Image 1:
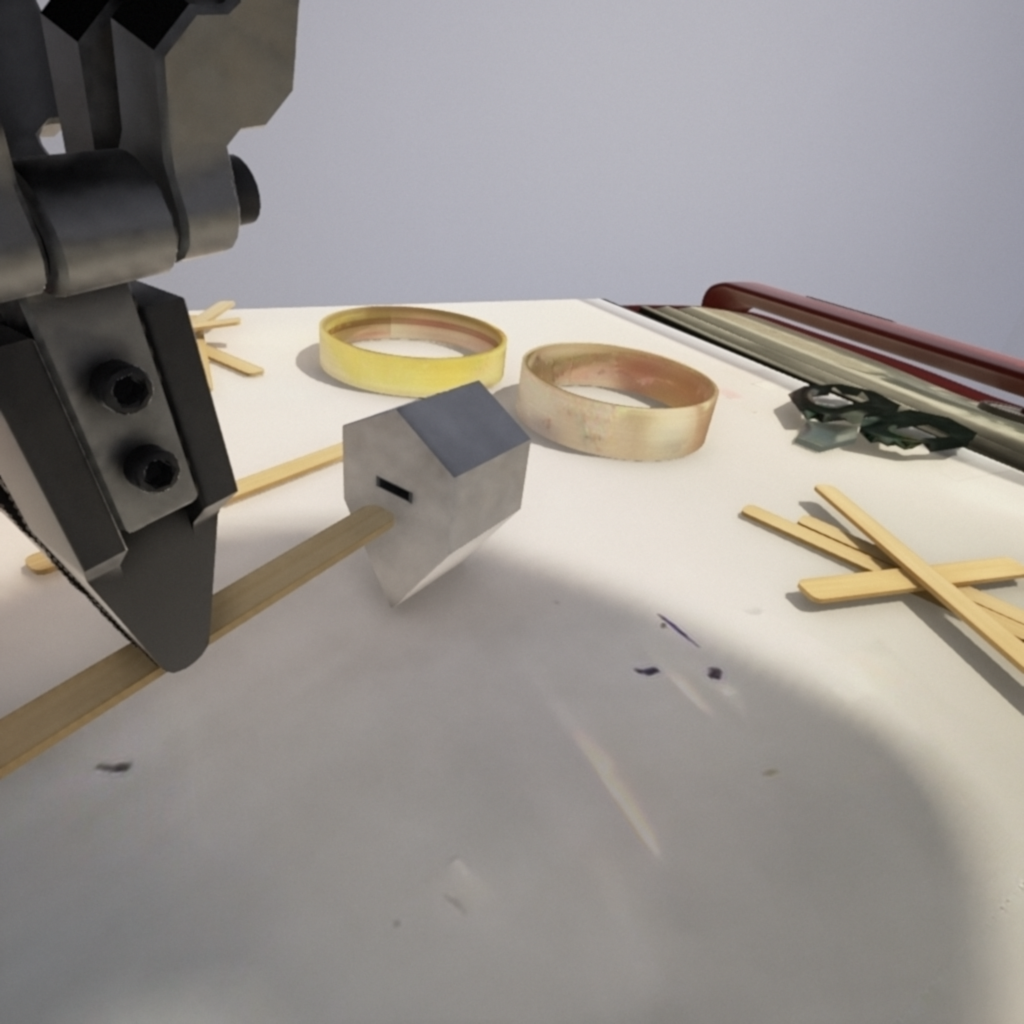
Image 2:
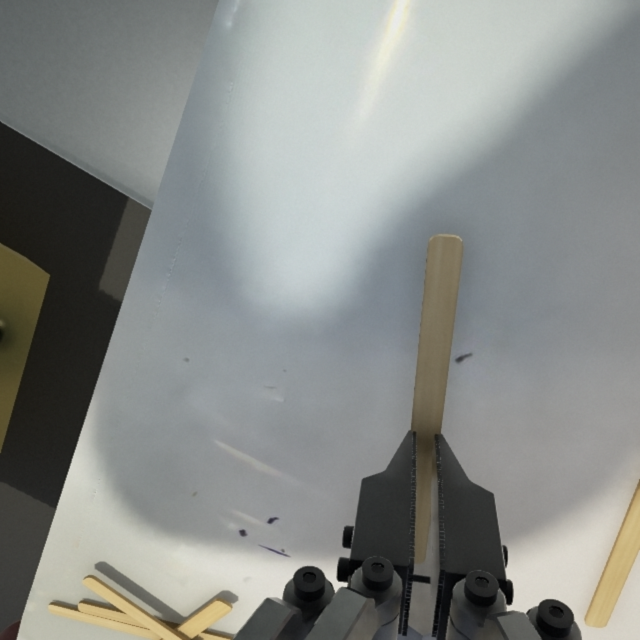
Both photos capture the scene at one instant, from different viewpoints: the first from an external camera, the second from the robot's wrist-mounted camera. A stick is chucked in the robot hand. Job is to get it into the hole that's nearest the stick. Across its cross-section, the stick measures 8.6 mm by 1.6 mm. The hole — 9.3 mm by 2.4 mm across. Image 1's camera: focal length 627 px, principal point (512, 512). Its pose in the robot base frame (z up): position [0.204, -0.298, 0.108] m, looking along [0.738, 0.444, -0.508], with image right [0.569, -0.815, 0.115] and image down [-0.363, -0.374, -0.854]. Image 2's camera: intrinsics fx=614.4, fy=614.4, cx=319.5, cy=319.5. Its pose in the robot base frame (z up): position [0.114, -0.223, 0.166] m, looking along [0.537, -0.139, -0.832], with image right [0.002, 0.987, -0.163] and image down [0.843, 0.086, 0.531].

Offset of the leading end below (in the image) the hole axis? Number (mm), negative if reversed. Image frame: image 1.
3.7

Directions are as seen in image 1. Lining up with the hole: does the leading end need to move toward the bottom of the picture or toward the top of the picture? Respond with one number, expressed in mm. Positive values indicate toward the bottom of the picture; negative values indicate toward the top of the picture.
-3.7

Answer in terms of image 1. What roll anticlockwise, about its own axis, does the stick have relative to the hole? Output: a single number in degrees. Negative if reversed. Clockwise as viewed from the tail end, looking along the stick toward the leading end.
1.5

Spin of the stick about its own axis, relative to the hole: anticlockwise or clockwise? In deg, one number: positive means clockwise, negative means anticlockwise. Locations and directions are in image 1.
-1.5

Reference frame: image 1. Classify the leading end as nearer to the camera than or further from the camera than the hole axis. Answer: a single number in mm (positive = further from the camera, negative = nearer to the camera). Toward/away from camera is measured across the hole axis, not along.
-3.3

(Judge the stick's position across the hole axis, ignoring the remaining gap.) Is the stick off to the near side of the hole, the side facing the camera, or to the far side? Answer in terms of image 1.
near

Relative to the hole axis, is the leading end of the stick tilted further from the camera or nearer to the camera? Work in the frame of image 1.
Nearer

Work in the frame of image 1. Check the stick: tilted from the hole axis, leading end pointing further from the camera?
No

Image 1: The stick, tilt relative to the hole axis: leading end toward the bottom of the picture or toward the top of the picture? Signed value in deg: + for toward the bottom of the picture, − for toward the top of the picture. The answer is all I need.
-3.9
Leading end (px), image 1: (385, 512)
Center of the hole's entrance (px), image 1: (394, 489)
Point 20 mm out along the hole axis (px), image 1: (325, 521)
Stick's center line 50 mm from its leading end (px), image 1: (167, 646)
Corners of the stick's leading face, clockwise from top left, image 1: (372, 502), (398, 515), (399, 521), (372, 508)
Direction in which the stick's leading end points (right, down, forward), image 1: [0.57, -0.44, 0.69]
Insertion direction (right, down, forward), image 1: [0.57, -0.36, 0.74]
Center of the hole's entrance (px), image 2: (424, 579)
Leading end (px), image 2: (411, 561)
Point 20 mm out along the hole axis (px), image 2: (430, 540)
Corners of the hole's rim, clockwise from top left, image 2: (410, 574), (438, 578), (438, 584), (410, 580)
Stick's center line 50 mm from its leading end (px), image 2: (424, 440)
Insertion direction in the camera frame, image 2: [0.00, 0.84, 0.54]
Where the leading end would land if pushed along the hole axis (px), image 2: (409, 575)
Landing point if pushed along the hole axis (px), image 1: (409, 499)

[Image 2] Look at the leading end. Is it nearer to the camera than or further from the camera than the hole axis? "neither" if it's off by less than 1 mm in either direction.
neither

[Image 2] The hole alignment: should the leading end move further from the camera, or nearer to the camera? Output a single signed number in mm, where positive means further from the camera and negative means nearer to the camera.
-0.3
